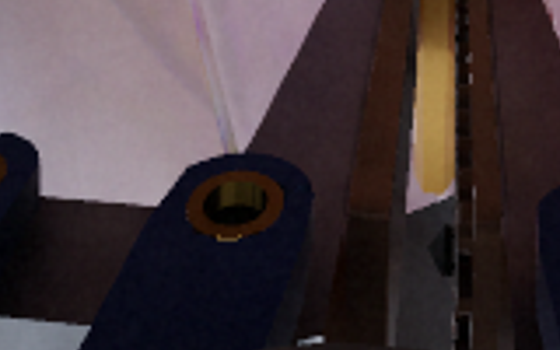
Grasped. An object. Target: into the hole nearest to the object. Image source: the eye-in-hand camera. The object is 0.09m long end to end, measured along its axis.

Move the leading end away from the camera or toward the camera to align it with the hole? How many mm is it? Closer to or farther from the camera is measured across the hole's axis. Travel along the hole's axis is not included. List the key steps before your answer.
Leading end at (434, 176), hole at (458, 250)
Gap along the axis ≈ 11.4 mm
Pushed straight in, it lands at (432, 224)
Its miss has a component of 23.2 px away from the camera
Scale that way ≈ 5.84 px/mm
Offset = 23.2 / 5.84 = 4.0 mm
Answer: Toward, 4.0 mm
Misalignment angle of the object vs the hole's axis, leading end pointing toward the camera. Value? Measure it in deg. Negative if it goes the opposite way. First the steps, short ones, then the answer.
Leading end at (434, 176)
30 mm back along its center line: (436, 59)
If it were straight, that would be at (438, 34)
The difference has a component of 23.1 px toward the camera
At about 5.16 px/mm, that's 23.1 / 5.16 = 4.5 mm
Its back end leans asin(4.5 / 30) = 9° that way, so its leading end points away from the camera
Answer: -9
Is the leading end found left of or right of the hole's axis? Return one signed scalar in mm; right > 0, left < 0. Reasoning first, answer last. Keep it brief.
Leading end at (434, 176), hole at (458, 250)
Gap along the axis ≈ 11.4 mm
Pushed straight in, it lands at (432, 224)
Its miss has a component of 26.5 px left
Scale that way ≈ 6.1 px/mm
Offset = 26.5 / 6.1 = 4.3 mm
Answer: -4.3
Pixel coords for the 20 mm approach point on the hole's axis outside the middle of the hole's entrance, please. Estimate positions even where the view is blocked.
(462, 163)
